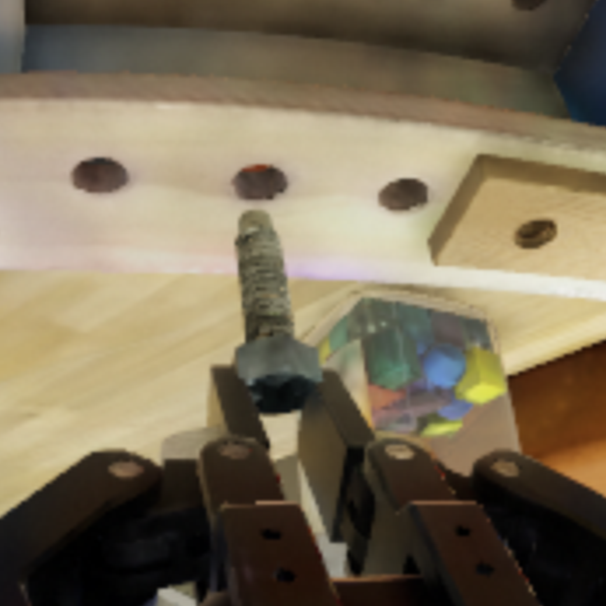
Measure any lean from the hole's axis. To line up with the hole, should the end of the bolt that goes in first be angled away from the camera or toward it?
toward
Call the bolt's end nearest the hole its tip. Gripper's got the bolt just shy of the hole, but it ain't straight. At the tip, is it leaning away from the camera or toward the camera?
Away
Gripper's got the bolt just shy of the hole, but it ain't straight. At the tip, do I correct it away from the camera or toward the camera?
Toward
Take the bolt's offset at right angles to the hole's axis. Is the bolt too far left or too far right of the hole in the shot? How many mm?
Left, 2 mm
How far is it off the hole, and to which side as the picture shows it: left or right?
2 mm to the left
